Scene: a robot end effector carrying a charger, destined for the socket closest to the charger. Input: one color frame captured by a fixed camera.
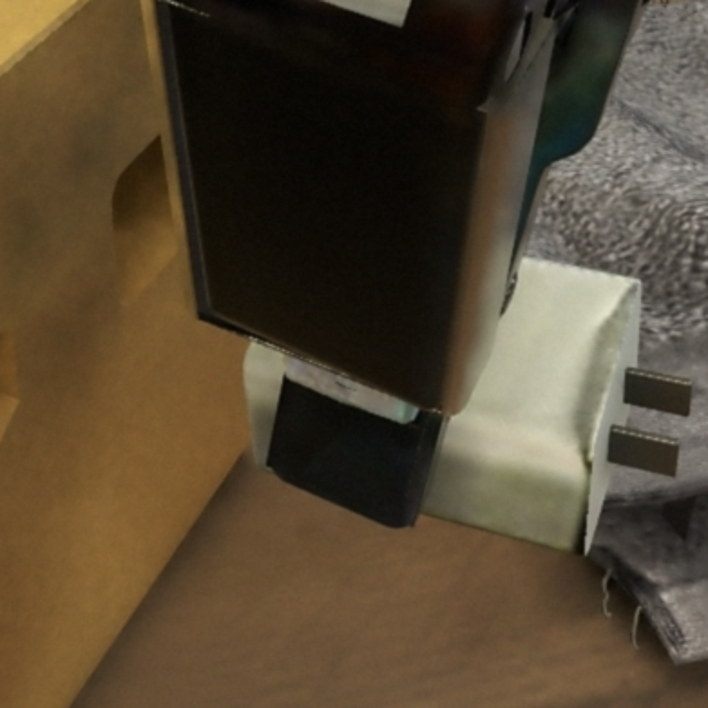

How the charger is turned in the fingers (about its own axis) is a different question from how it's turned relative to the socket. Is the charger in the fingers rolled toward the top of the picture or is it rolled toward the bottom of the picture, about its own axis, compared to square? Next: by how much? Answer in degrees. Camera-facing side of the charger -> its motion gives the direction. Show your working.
Across its leading end, its midline runs from (284, 276) to (292, 402)
Square in the fingers, that would run from (285, 275) to (291, 403)
So it's rolled about 2° toward the bottom of the picture
Answer: down, 2°

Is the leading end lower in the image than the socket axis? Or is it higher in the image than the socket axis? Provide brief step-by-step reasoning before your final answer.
Leading end at (288, 341), socket at (178, 184)
Gap along the axis ≈ 24.7 mm
Pushed straight in, it lands at (144, 293)
Its miss has a component of 113.6 px toward the bottom of the picture
Scale that way ≈ 6.41 px/mm
Offset = 113.6 / 6.41 = 17.7 mm
Answer: lower

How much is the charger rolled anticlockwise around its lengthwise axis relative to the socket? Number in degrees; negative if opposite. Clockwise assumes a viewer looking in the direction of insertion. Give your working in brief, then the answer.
Across its leading end, its midline runs from (284, 276) to (292, 402)
Matched to the socket, that would run from (283, 277) to (292, 401)
So it's rolled about 1° clockwise
Answer: -1

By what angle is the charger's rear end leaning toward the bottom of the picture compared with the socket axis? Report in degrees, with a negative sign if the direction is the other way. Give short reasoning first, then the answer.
Leading end at (288, 341)
50 mm back along its center line: (628, 415)
If it were straight, that would be at (620, 452)
The difference has a component of 37.5 px toward the top of the picture
At about 7.34 px/mm, that's 37.5 / 7.34 = 5.1 mm
Its rear end leans asin(5.1 / 50) = 6° that way, so its leading end points toward the bottom of the picture
Answer: -6
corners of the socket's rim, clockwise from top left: (235, 54), (235, 185), (118, 322), (110, 183)
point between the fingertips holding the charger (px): (390, 395)
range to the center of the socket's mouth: 23.7 cm
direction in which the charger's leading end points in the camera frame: [-0.91, -0.16, 0.39]
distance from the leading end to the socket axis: 17.7 mm
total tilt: 6°
